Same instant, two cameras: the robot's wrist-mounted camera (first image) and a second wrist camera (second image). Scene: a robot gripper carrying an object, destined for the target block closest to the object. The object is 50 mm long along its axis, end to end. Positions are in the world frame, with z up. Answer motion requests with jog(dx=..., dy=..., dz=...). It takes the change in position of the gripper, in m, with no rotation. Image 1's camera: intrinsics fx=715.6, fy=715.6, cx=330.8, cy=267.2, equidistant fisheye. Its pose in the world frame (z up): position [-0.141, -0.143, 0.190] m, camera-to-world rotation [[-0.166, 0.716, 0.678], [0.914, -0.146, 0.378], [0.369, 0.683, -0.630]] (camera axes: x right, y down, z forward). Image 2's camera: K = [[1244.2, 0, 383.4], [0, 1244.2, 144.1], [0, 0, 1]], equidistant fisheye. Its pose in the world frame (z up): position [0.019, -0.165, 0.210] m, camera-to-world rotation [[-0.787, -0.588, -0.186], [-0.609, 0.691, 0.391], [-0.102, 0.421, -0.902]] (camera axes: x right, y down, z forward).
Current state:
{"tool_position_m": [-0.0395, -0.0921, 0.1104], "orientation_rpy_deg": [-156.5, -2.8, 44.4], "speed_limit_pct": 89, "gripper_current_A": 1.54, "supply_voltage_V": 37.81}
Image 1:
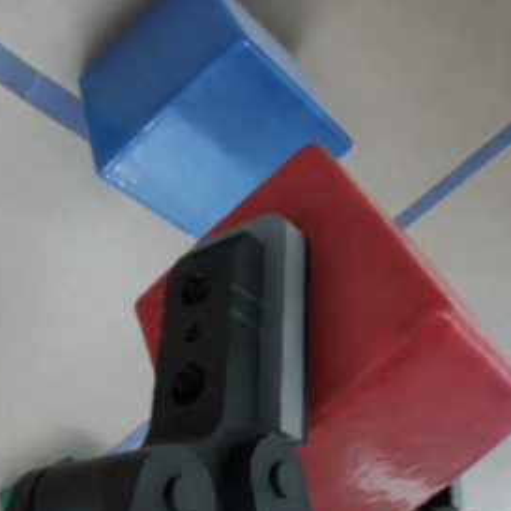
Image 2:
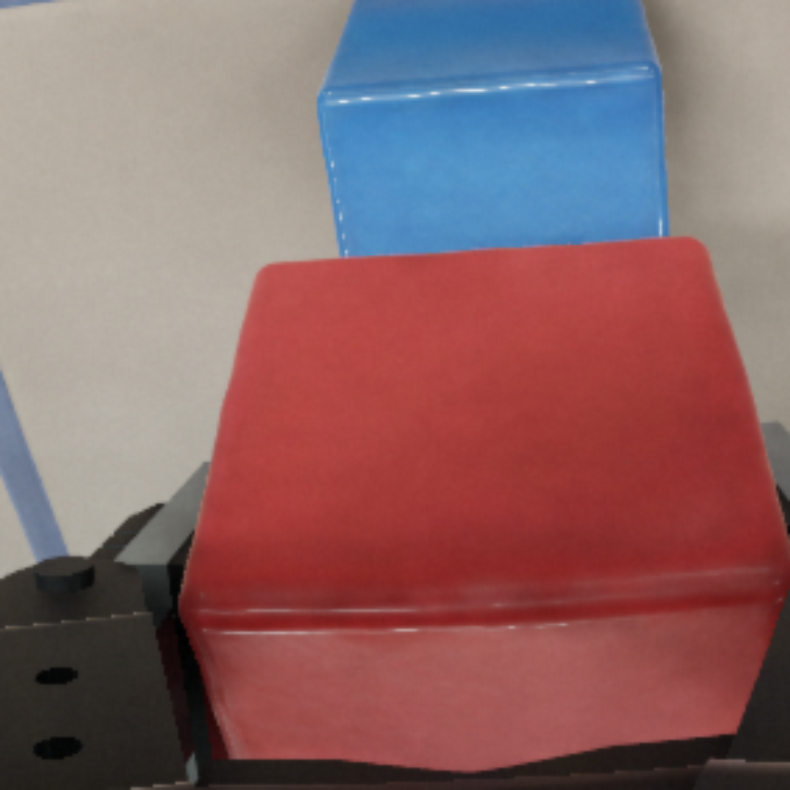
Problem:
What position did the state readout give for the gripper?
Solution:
[-0.0395, -0.0921, 0.1104]
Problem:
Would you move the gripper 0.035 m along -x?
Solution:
jog(dx=-0.0350, dy=0.0000, dz=0.0000)
